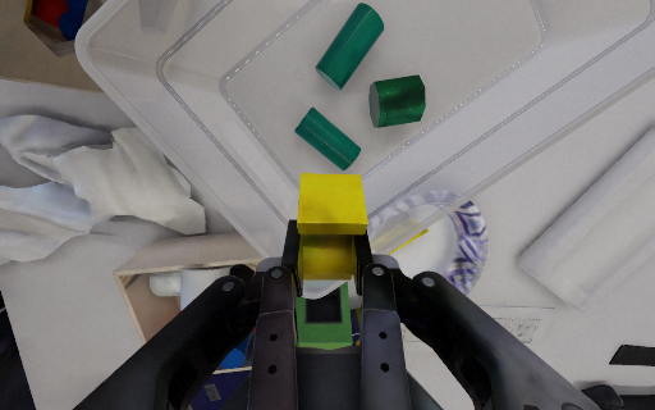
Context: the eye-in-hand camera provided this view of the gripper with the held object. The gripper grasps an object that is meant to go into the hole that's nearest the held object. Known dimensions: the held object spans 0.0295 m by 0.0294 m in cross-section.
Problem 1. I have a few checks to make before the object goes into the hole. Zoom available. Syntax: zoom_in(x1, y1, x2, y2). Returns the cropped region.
zoom_in(200, 150, 440, 390)
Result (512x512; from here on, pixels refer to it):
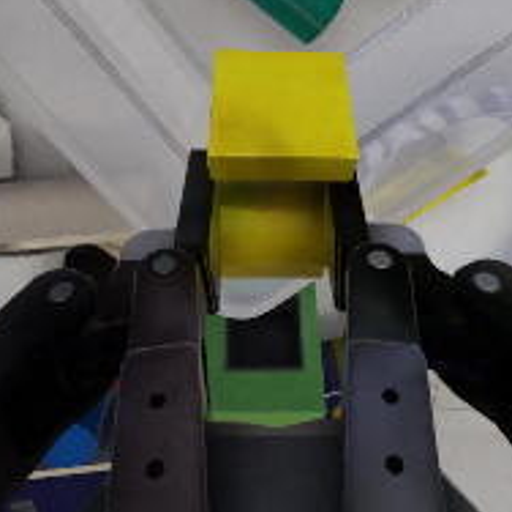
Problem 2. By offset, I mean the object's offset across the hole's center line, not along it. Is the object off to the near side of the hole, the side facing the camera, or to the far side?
near
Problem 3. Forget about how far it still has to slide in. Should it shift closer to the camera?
No
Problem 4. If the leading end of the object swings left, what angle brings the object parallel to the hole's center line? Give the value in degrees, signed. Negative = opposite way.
0
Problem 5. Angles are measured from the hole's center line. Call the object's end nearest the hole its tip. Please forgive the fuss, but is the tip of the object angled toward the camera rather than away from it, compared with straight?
No
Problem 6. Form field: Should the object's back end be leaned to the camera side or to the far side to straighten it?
The back end should be leaned 4° to the far side.
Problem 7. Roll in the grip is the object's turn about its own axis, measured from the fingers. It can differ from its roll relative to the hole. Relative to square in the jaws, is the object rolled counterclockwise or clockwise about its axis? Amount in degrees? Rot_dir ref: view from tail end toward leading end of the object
0 deg
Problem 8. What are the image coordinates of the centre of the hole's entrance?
(264, 329)
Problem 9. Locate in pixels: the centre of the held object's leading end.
(269, 230)
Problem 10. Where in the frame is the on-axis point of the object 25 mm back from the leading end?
(273, 184)
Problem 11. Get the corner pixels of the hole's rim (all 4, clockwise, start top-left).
(229, 295), (297, 295), (302, 367), (227, 368)
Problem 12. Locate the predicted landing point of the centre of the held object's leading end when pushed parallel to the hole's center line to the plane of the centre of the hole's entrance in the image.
(257, 344)
